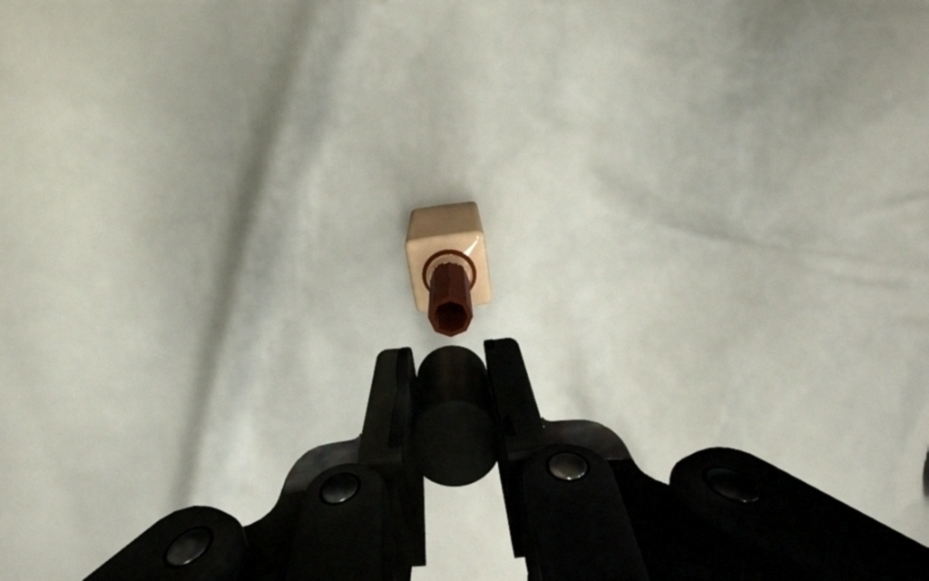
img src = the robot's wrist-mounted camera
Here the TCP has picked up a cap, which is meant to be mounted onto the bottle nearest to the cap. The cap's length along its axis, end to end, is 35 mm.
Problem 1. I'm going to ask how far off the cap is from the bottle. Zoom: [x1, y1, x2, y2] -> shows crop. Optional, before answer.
[290, 160, 650, 520]
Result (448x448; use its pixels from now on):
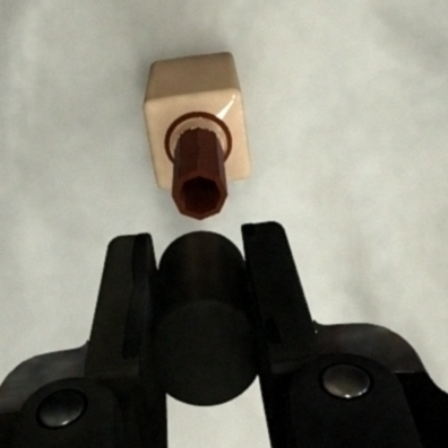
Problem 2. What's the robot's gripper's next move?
Swing the cap's rear end 13 degrees further from the camera, pivoting on its leading end. Move the cap 2.4 mm nearer to the camera. Then slide it straight on.
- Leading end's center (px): x=202, y=272
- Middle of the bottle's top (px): x=199, y=195
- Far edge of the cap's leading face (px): x=203, y=314
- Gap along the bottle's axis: 29.1 mm
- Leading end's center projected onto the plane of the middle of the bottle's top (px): x=200, y=204
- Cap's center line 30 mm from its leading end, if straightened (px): x=204, y=378
